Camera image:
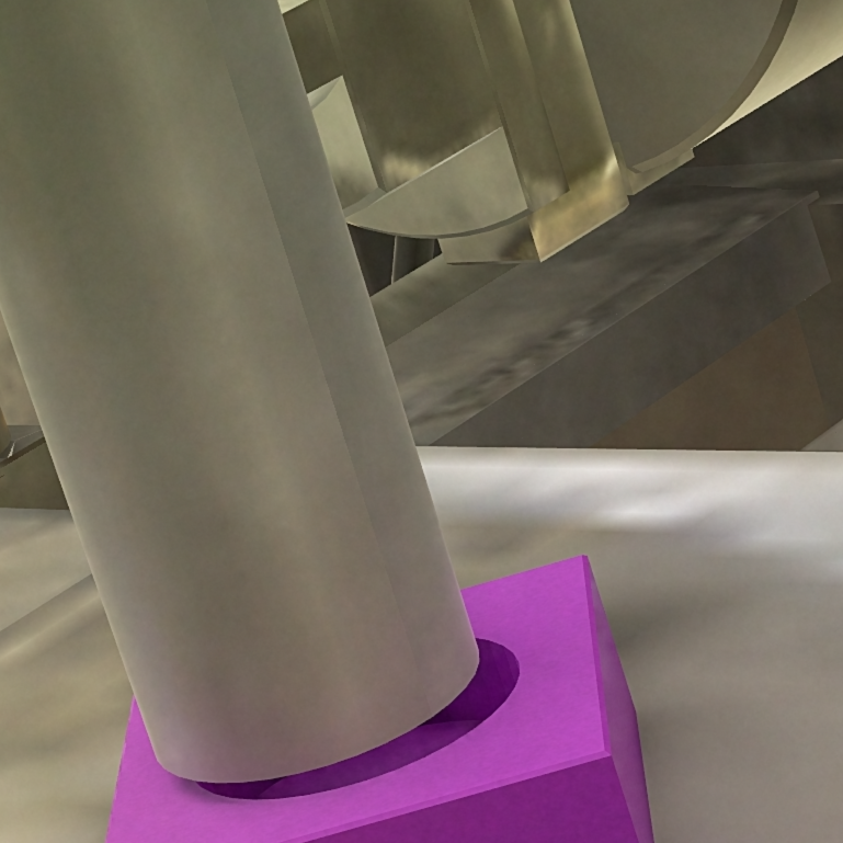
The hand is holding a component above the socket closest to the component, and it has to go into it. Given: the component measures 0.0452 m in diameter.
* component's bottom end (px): x=316, y=700
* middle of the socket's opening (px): x=354, y=715
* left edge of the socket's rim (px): x=189, y=771
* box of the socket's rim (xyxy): [189, 636, 519, 799]
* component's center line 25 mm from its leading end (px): x=261, y=532
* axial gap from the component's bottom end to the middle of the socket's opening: 3.3 mm
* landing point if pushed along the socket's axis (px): x=324, y=722
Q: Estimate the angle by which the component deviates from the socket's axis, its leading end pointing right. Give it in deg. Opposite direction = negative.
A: -1
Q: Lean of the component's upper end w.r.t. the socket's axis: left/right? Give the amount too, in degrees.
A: 1° right
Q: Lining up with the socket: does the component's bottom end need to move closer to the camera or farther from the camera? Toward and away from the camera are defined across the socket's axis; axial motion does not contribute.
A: closer
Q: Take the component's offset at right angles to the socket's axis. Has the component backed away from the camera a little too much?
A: Yes
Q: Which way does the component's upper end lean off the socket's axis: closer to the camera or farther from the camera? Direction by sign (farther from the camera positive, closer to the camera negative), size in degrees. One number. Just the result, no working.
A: -1
